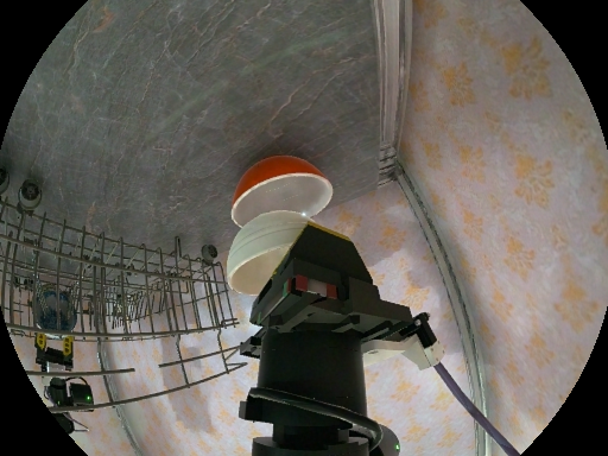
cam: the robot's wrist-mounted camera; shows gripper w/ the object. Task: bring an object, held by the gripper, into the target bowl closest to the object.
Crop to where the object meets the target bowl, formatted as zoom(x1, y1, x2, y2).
zoom(170, 140, 400, 370)
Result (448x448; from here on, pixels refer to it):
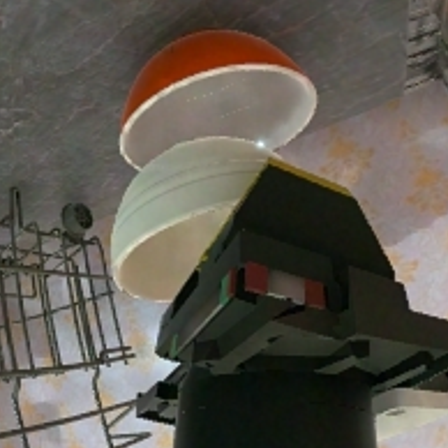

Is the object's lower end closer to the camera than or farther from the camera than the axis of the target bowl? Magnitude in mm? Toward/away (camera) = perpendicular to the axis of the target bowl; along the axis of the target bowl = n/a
Hard to tell from this view: somewhere between 8.0 mm farther and 20.0 mm farther. I'd look again from closer, or from another side.

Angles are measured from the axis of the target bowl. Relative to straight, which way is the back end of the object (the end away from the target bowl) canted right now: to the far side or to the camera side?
Camera side

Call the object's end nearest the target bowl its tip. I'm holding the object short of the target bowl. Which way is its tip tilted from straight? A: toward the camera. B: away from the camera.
B

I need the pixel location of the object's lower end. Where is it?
(197, 163)

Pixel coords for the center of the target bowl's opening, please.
(221, 131)

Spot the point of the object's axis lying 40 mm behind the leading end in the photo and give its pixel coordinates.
(213, 222)

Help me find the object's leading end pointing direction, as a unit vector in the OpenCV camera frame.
[-0.29, -0.80, 0.53]

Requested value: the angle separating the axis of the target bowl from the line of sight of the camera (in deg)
62°

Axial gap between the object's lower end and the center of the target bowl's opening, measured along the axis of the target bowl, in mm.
10.9 mm

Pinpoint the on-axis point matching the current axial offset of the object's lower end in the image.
(226, 148)

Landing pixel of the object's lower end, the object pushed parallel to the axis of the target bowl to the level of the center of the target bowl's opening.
(193, 147)
